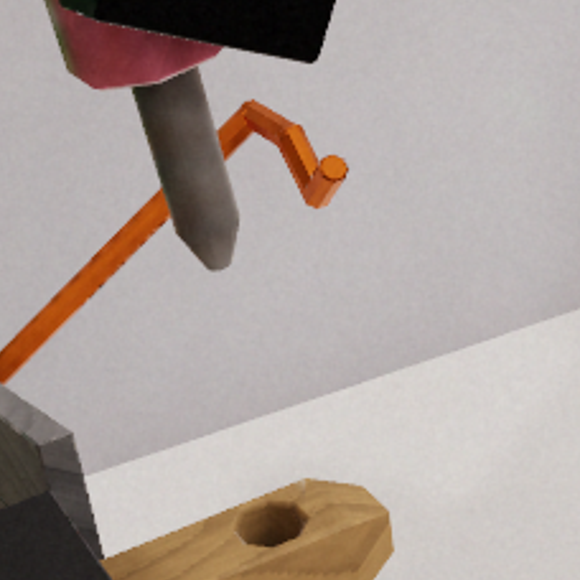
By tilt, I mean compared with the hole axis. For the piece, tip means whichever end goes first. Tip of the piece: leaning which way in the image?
Right
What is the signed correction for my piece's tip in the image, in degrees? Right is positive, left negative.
-6°
